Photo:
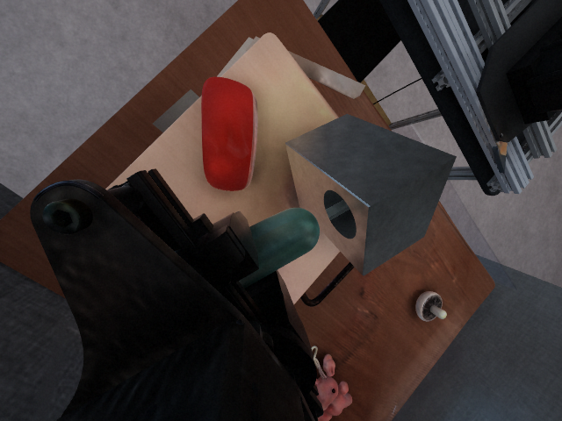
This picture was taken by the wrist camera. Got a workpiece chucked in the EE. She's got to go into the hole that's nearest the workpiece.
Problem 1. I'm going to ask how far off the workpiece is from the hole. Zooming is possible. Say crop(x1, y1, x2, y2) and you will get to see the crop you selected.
crop(250, 150, 410, 310)
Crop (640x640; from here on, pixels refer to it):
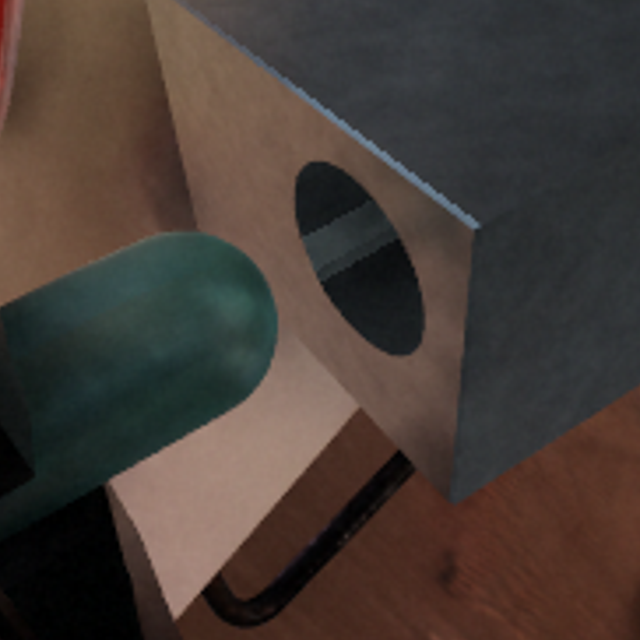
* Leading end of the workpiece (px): (266,279)
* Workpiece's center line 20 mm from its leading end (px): (121,358)
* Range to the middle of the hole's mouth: 11.3 cm
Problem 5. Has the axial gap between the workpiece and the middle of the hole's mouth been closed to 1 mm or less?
No
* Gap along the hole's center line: 11.7 mm
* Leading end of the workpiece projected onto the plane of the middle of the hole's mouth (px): (345,235)
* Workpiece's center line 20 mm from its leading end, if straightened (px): (122,360)
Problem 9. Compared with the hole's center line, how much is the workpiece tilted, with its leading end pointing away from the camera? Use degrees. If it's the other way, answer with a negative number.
-13
